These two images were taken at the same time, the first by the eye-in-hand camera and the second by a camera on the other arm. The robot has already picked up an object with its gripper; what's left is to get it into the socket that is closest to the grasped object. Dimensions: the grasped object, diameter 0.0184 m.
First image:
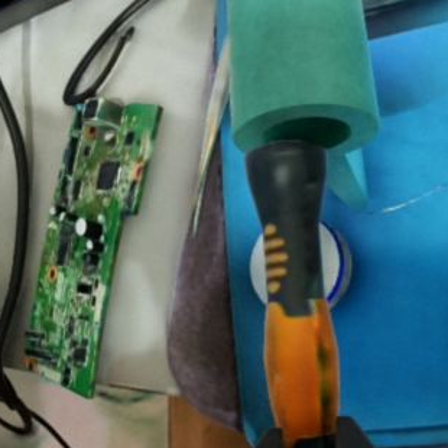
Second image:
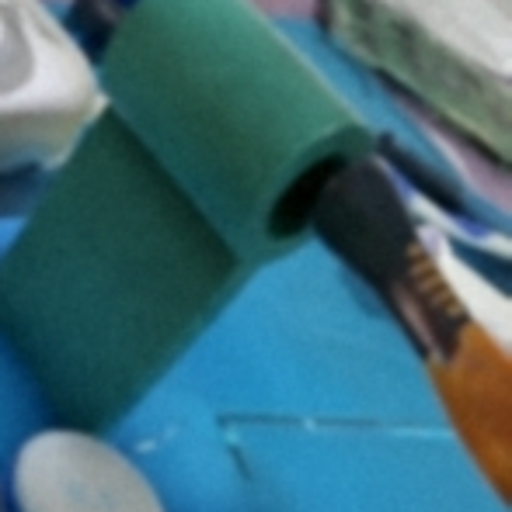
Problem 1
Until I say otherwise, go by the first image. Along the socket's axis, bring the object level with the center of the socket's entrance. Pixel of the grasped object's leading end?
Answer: (283, 128)
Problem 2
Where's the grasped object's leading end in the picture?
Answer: (285, 148)
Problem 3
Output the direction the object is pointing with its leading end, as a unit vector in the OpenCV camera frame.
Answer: [-0.09, -0.98, 0.16]
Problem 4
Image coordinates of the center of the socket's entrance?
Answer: (306, 136)
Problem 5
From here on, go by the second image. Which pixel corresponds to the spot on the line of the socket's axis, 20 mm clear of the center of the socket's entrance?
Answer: (378, 283)
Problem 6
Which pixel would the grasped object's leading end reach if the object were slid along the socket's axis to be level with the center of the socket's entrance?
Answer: (322, 167)
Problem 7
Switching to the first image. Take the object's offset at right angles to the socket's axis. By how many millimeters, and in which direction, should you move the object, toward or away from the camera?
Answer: 5.5 mm away from the camera
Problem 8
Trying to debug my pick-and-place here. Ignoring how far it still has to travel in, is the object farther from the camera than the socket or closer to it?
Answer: Closer
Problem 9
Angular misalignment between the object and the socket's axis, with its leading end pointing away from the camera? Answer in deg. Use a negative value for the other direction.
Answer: -3
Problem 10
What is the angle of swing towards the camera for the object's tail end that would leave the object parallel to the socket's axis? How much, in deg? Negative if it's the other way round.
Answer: 3
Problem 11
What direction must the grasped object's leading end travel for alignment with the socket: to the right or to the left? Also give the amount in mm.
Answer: right, 5.0 mm
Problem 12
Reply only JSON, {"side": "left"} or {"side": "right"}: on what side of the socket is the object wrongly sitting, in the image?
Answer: {"side": "left"}
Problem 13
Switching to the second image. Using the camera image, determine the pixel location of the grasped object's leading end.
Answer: (339, 187)
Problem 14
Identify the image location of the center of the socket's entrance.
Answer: (308, 197)
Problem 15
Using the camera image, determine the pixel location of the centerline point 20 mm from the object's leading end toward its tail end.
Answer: (407, 279)
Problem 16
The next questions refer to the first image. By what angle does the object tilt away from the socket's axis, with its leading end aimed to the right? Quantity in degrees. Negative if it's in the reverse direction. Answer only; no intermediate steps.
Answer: 1
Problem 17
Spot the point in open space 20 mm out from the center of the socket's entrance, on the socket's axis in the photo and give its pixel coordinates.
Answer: (314, 219)
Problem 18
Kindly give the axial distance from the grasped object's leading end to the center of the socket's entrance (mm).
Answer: 4.6 mm
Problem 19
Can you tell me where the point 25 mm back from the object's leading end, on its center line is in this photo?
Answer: (293, 261)
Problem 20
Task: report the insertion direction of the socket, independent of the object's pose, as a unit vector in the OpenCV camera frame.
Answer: [-0.11, -0.97, 0.21]
